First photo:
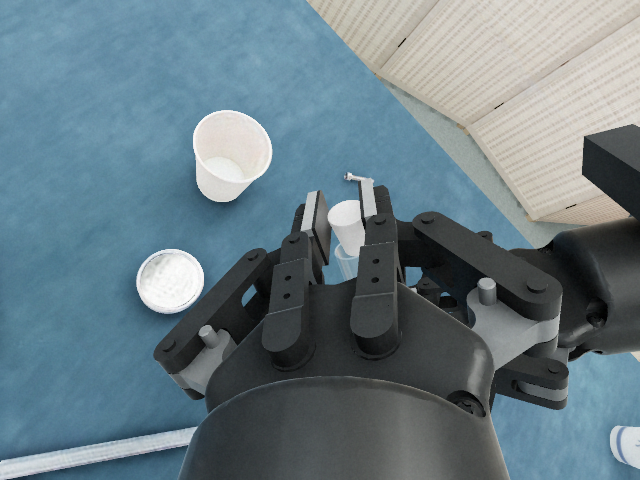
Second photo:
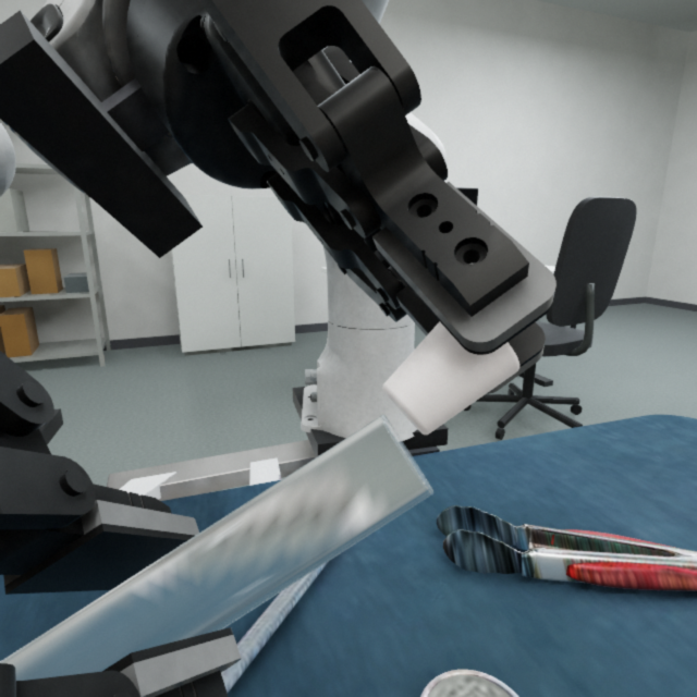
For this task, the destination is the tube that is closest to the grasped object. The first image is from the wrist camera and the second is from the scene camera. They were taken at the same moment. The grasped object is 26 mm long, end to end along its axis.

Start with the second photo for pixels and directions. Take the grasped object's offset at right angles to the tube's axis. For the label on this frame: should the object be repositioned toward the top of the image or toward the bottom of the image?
Bottom
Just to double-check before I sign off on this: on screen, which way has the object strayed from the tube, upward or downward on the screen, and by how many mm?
Upward, 8.5 mm
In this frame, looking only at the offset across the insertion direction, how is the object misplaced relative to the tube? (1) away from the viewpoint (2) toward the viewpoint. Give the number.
2
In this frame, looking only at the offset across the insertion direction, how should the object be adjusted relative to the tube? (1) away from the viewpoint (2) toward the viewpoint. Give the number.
1
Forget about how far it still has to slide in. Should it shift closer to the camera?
No
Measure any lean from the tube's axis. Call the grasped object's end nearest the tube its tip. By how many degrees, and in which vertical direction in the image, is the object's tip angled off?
9° down
